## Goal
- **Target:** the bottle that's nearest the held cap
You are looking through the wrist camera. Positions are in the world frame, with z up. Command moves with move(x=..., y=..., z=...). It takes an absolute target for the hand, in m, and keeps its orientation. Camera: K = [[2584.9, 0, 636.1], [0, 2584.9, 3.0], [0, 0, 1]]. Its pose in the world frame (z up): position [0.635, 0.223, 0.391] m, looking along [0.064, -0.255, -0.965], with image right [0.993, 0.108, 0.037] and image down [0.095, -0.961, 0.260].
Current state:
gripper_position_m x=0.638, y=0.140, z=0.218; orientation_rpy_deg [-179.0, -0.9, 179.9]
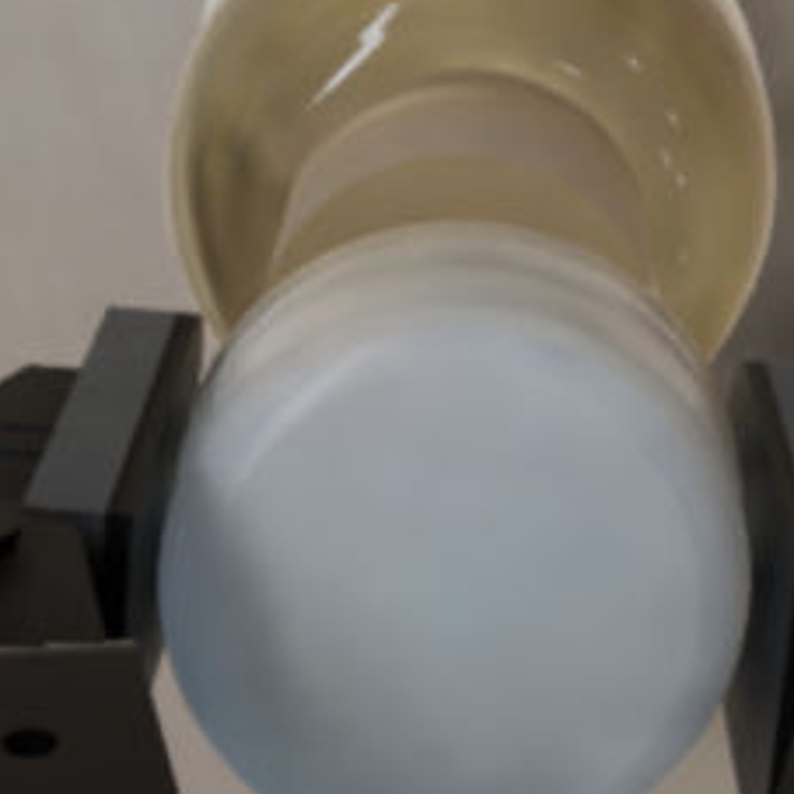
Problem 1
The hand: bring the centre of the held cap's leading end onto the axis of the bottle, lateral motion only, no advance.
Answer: move(x=0.637, y=0.137, z=0.218)
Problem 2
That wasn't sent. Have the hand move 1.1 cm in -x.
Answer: move(x=0.627, y=0.140, z=0.218)
